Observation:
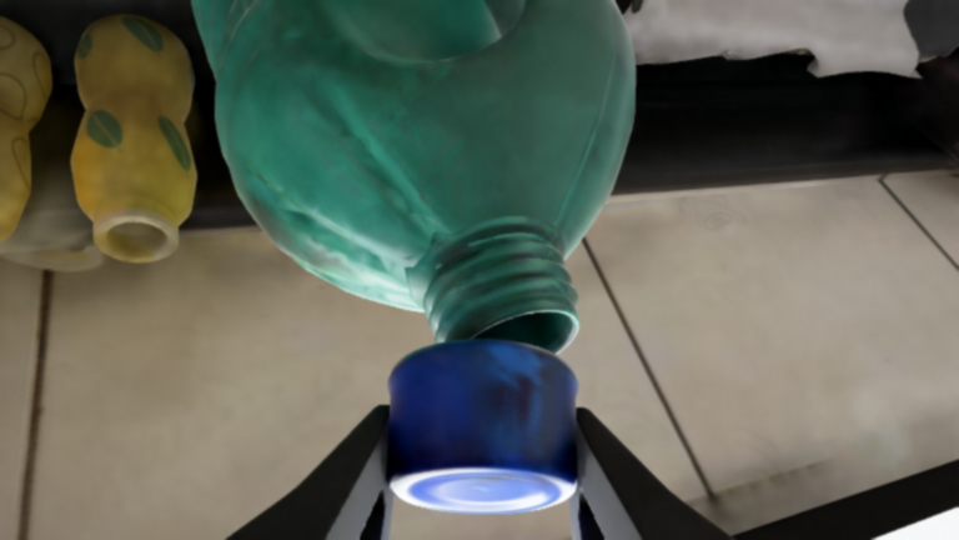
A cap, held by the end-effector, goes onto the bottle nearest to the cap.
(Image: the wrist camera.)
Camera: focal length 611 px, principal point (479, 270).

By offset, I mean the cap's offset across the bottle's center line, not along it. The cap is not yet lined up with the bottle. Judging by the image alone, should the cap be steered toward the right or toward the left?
Toward the right
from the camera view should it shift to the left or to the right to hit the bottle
to the right
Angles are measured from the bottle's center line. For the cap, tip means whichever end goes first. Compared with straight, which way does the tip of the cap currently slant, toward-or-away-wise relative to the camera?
Away from the camera
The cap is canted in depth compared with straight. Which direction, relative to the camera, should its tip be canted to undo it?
Toward the camera
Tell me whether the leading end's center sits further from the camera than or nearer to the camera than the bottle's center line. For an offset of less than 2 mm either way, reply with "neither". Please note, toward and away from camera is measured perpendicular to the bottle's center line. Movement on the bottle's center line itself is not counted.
nearer
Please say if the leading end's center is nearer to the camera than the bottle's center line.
yes
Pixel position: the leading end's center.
(483, 381)
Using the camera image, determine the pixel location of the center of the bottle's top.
(516, 346)
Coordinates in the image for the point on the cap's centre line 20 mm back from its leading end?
(481, 492)
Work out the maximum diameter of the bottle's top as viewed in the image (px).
137 px
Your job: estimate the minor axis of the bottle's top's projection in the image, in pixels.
57 px
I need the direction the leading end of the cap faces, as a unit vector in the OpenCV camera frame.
[0.02, -0.83, 0.56]
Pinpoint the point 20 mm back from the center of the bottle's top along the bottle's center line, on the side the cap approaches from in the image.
(551, 441)
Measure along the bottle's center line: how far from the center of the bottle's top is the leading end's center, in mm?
6.8 mm
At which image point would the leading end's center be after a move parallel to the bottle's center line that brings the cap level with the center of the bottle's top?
(472, 349)
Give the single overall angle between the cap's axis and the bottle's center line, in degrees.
18 deg
